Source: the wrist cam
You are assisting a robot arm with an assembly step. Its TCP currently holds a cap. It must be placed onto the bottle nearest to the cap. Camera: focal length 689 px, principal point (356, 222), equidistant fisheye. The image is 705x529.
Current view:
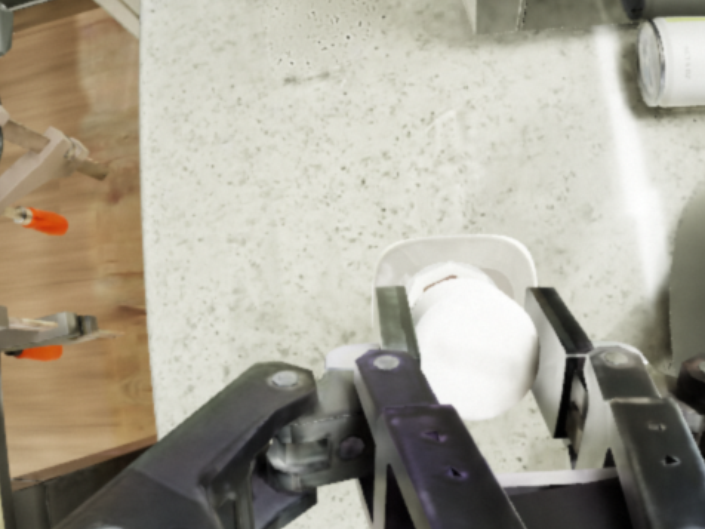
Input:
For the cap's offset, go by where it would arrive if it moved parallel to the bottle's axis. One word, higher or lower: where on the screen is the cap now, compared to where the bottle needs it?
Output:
lower
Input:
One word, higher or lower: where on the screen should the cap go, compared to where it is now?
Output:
higher
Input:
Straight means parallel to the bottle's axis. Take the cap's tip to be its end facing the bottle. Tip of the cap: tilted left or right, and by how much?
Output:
Left by 8°
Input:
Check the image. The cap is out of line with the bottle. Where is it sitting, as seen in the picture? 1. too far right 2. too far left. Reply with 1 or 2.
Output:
1
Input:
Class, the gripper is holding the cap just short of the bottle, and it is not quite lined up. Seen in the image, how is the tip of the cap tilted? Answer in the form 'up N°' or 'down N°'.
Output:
up 10°
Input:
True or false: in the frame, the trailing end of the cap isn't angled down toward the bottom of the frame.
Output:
False
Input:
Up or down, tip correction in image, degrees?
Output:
Down 10°
